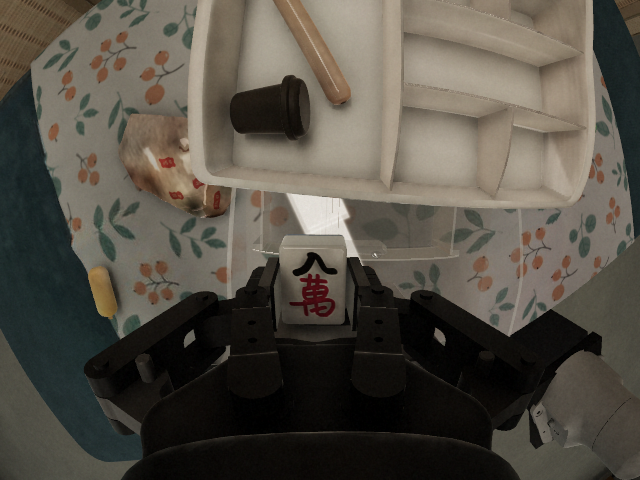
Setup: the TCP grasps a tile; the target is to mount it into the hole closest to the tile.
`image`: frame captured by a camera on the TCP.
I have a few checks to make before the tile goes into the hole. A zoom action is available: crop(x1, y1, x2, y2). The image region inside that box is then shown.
crop(240, 190, 430, 380)
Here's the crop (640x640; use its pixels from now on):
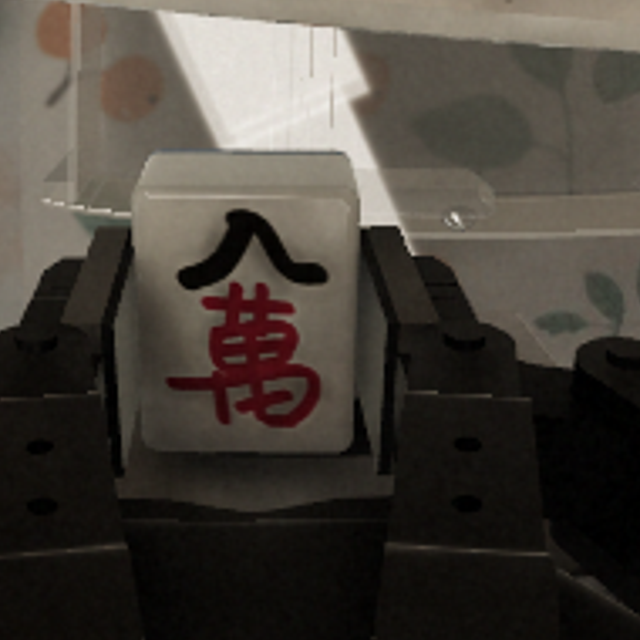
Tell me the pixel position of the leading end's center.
(249, 421)
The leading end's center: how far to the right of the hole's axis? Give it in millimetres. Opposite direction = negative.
-11.4
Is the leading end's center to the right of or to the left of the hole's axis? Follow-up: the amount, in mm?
left, 11.4 mm
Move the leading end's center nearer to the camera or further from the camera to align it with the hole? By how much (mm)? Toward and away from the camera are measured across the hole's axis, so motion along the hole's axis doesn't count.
further, 5.4 mm
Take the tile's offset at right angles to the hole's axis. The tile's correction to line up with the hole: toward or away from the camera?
Away
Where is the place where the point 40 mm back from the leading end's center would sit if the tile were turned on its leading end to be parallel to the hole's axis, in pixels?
(253, 179)
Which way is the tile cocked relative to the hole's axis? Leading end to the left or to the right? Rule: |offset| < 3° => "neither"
neither
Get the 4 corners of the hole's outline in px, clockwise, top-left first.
(215, 395), (410, 396), (433, 455), (212, 455)
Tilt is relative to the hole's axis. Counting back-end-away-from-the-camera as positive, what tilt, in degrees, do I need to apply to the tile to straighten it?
5 degrees
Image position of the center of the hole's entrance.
(318, 424)
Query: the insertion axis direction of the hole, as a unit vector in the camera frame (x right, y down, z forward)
[-0.02, 0.98, 0.18]
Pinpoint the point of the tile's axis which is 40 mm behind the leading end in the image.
(247, 185)
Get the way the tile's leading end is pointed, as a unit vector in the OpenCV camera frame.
[0.00, 0.96, 0.28]
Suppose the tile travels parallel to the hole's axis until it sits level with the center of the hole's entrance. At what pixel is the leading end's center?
(249, 436)
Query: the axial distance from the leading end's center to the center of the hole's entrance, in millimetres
2.6 mm
